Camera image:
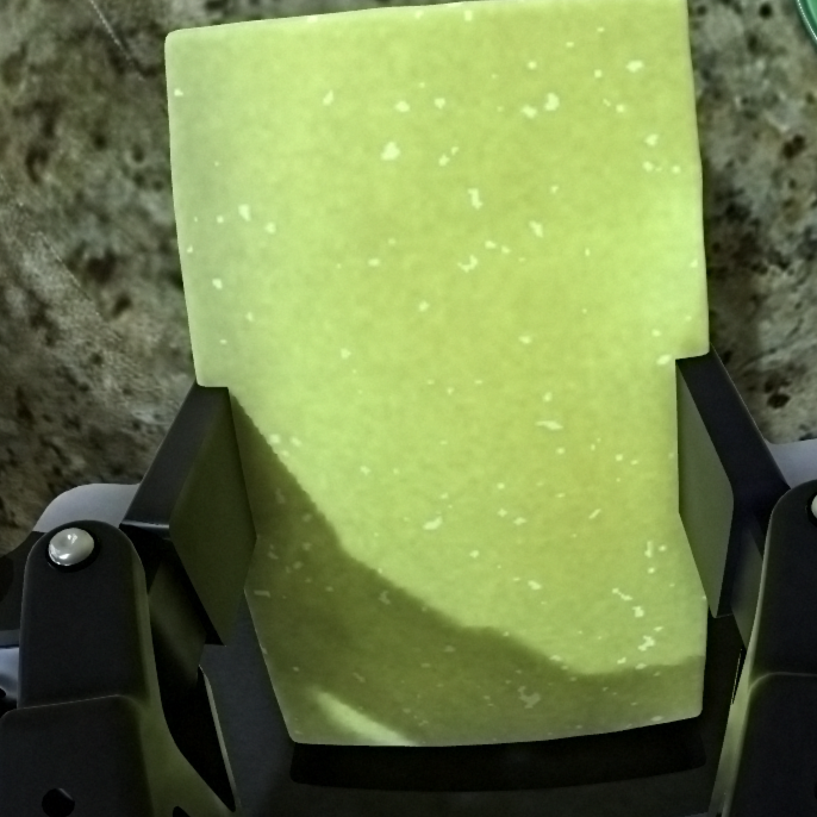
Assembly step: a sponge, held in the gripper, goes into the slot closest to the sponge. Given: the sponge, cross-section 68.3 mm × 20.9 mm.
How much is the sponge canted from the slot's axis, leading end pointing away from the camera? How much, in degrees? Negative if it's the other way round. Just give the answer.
-11.7

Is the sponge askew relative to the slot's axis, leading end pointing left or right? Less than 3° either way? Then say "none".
none

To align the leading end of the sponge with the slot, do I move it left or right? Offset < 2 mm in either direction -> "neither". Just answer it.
neither

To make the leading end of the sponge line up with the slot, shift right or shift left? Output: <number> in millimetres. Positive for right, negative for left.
-0.4

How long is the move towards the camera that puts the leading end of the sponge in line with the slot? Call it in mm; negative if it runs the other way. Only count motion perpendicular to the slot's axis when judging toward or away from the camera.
0.3

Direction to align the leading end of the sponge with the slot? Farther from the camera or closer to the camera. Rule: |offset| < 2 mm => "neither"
neither

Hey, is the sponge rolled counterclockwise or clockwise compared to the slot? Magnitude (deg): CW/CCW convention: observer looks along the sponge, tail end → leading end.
counterclockwise, 0.9°
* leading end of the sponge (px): (494, 708)
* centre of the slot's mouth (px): (495, 735)
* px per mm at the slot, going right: 5.6
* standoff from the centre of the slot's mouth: 9.3 mm
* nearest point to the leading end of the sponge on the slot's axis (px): (492, 709)
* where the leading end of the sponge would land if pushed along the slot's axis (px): (497, 733)
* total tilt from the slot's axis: 11.7°
